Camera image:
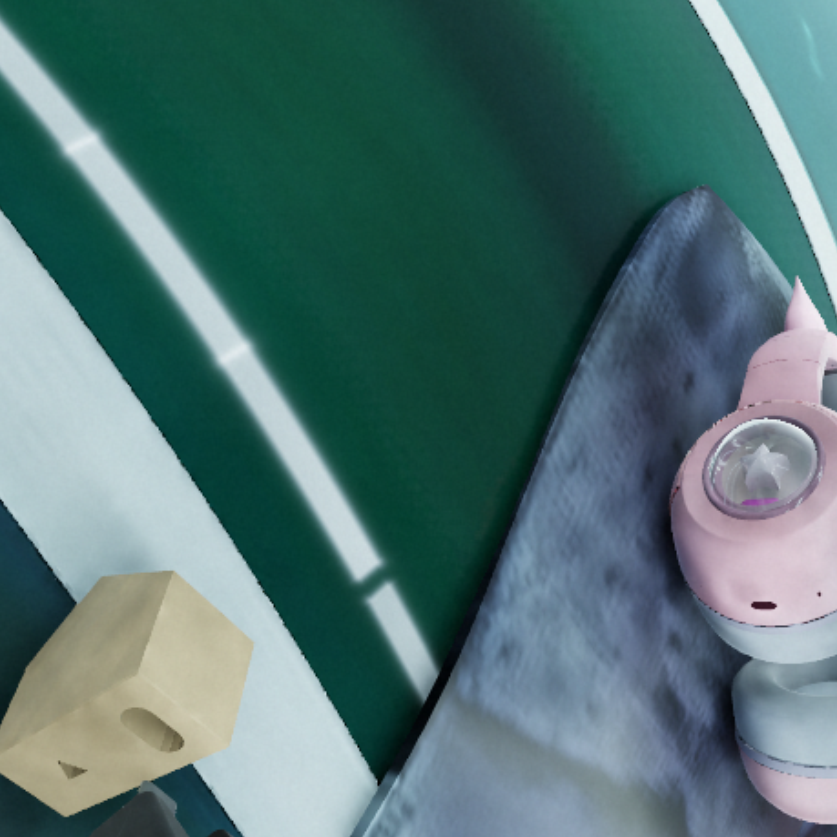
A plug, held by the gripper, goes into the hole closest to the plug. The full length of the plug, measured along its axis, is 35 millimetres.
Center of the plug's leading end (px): (159, 794)
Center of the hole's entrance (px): (152, 730)
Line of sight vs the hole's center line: 53 degrees
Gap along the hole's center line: 10 mm
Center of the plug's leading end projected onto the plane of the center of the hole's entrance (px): (172, 749)
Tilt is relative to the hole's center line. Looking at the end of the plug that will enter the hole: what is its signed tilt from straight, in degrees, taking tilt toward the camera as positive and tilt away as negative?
-7°
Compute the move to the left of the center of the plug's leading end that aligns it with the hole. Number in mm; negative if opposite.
+4
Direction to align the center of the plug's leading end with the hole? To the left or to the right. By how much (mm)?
4 mm left
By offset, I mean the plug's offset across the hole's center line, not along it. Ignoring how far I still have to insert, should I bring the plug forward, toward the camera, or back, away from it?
I should bring it forward.
